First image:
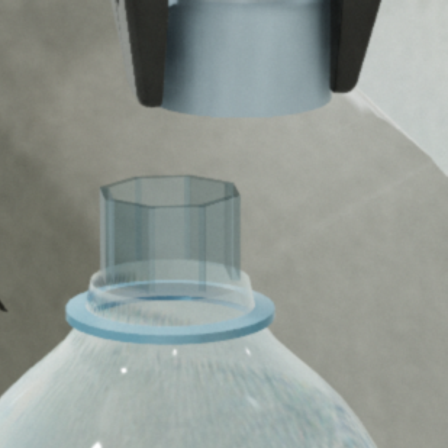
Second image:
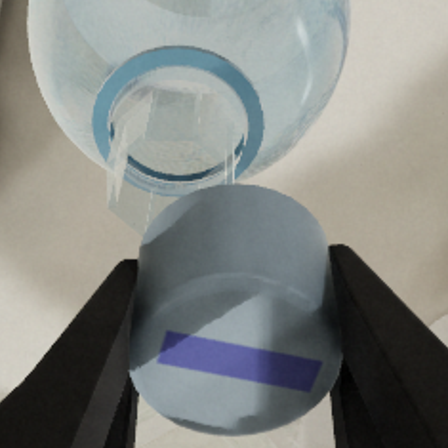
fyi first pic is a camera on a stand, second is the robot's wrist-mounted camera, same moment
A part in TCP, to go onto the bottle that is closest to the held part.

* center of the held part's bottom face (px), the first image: (239, 96)
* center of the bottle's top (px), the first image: (169, 191)
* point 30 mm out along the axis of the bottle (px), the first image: (168, 2)
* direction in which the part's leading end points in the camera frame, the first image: [0.01, 0.96, 0.28]
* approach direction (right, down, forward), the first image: [0.02, 0.96, 0.26]
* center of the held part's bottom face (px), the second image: (234, 263)
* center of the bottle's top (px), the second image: (170, 187)
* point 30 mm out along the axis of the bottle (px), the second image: (151, 335)
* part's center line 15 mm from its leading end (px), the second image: (235, 348)
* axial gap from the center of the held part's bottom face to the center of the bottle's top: 15 mm
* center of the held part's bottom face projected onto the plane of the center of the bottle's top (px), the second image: (234, 197)
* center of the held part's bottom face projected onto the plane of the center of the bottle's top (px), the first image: (239, 191)
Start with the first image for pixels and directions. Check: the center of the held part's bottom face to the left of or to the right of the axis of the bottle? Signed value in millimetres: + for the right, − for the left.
11
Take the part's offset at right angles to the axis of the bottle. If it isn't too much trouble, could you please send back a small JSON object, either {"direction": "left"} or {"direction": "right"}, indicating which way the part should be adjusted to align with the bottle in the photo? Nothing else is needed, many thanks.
{"direction": "left"}
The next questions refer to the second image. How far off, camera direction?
1 mm too far from the camera.
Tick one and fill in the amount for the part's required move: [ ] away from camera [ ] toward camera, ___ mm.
Toward camera, 1 mm
